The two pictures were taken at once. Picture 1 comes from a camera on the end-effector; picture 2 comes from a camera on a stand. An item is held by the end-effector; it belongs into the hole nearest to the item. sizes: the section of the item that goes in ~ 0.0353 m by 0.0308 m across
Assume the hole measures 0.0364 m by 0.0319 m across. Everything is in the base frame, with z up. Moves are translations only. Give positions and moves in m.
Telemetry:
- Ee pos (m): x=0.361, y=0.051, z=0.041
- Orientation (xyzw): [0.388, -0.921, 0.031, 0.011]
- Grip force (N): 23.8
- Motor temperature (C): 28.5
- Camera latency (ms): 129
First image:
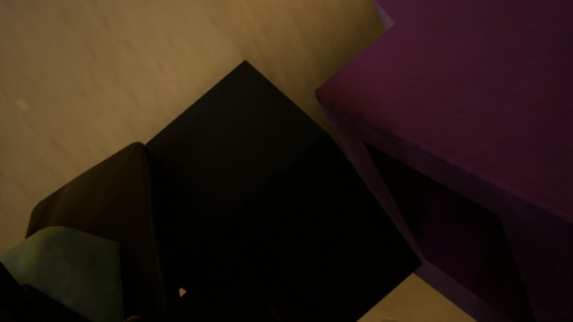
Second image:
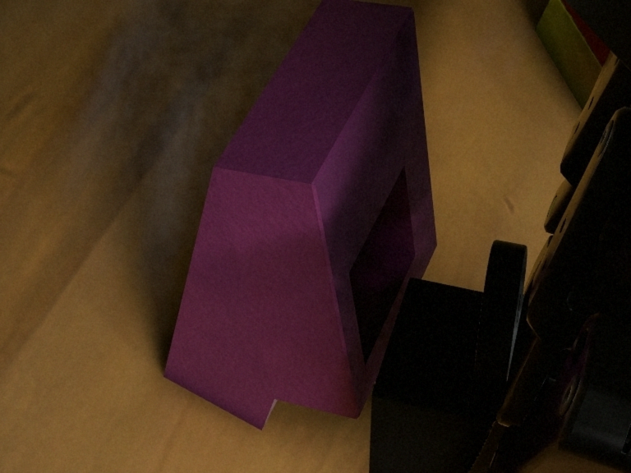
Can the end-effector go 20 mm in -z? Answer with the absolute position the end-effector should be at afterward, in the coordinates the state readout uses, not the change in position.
x=0.361, y=0.051, z=0.021
